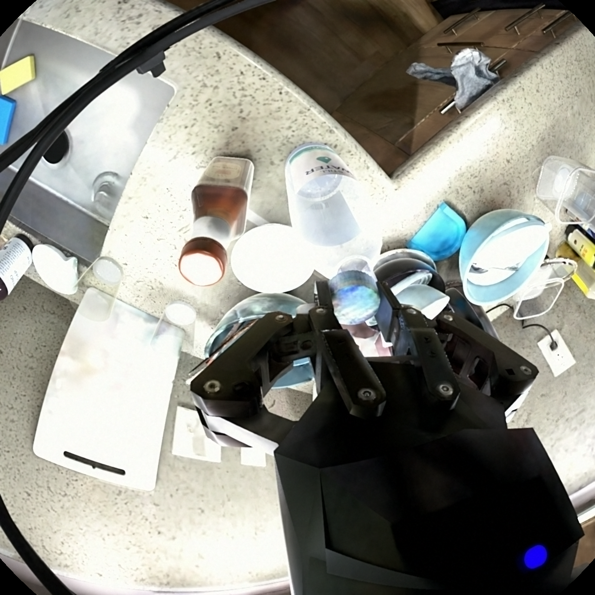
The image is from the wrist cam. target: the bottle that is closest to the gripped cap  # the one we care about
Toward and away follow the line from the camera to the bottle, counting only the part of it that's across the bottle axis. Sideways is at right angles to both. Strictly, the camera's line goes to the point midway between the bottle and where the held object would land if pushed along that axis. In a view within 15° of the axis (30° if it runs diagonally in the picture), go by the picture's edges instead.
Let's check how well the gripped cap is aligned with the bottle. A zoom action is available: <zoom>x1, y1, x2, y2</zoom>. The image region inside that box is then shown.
<zoom>290, 220, 400, 330</zoom>
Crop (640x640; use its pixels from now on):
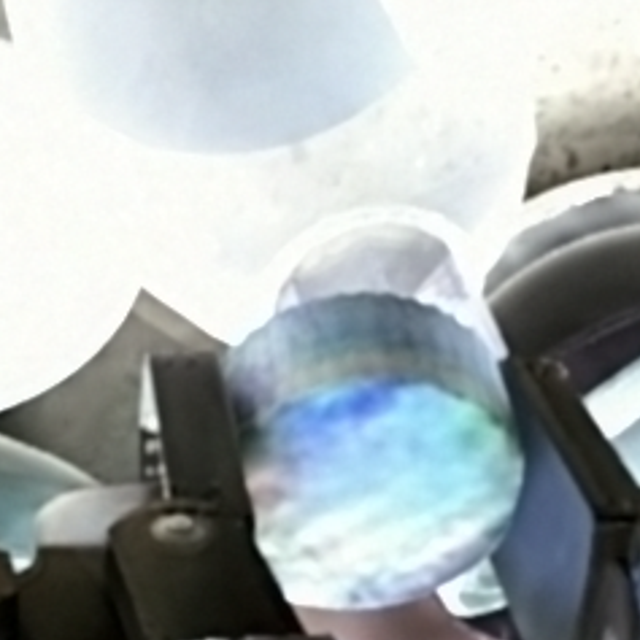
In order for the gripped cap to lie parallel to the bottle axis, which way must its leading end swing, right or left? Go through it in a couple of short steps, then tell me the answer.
Leading end at [351, 413]
10 mm back along its center line: [364, 476]
If it were straight, that would be at [372, 481]
The difference has a component of 6.4 px left
At about 9.68 px/mm, that's 6.4 / 9.68 = 0.7 mm
Its back end leans asin(0.7 / 10) = 4° that way, so its leading end points right
Final answer: left
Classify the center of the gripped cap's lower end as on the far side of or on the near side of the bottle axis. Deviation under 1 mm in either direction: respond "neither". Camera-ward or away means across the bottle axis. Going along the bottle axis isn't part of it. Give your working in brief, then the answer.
Leading end at [351, 413], bottle at [397, 378]
Gap along the axis ≈ 16.7 mm
Pushed straight on, it lands at [319, 312]
Its miss has a component of 87.2 px to the near side
Scale that way ≈ 6.06 px/mm
Offset = 87.2 / 6.06 = 14.4 mm
Final answer: near side
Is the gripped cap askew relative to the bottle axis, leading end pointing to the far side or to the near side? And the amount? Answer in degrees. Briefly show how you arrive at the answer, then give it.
If it were straight, the gripped cap would be seen about 47° from end-on
It's seen about 41° from end-on
Its back end leans 47 - 41 = 6° to the near side, so its leading end points to the far side
Final answer: far side, 6°
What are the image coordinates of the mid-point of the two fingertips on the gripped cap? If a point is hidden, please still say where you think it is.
[346, 439]
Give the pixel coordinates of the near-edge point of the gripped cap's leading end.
[310, 295]
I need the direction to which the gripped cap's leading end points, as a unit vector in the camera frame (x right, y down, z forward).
[0.01, -0.66, 0.75]
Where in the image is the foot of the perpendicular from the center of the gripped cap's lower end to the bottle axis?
[432, 478]
